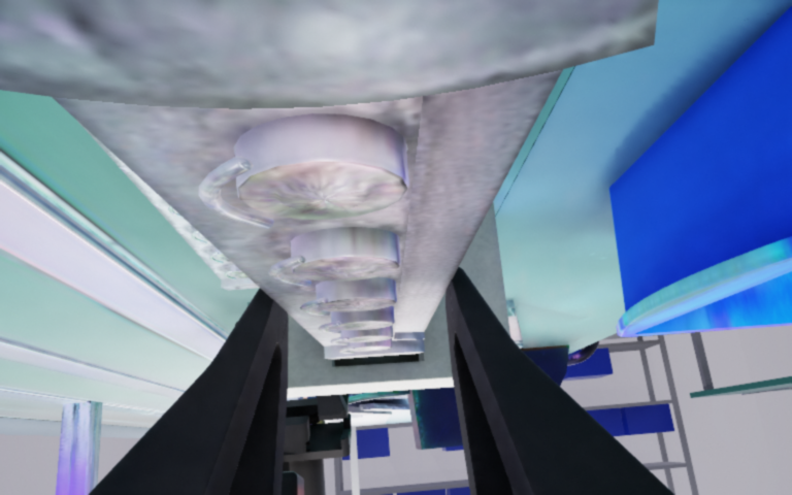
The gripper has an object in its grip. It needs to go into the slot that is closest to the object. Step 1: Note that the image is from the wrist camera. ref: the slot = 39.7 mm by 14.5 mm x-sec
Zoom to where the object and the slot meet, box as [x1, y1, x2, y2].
[280, 170, 530, 420]
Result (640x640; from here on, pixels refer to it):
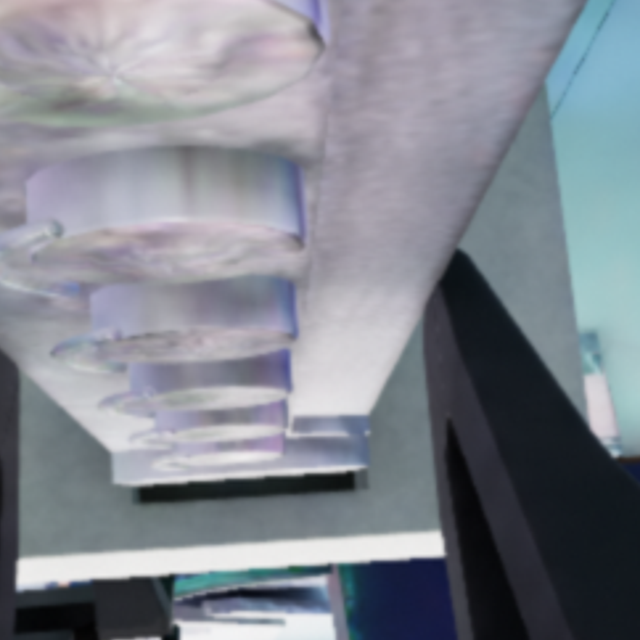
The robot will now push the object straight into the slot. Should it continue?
No. Swing the object's back end 4° toward the top of the picture, pivoting on its leading end. Shift the object 1.7 mm to the right. Then push it straight in.
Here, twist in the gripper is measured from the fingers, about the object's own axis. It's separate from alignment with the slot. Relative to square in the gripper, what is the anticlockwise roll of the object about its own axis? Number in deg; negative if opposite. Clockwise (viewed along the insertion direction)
0
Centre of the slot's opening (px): (248, 454)
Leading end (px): (240, 434)
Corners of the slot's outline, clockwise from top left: (129, 418), (362, 404), (369, 489), (132, 504)
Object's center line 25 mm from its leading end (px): (236, 415)
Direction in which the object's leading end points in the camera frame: [-0.01, 0.25, 0.97]
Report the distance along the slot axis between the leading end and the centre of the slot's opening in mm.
Unclear when looking along the axis: probably 4 to 32 mm. A look from the side would settle it.
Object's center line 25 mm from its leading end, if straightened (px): (242, 404)
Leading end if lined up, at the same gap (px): (251, 434)
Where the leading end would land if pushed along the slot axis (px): (238, 453)
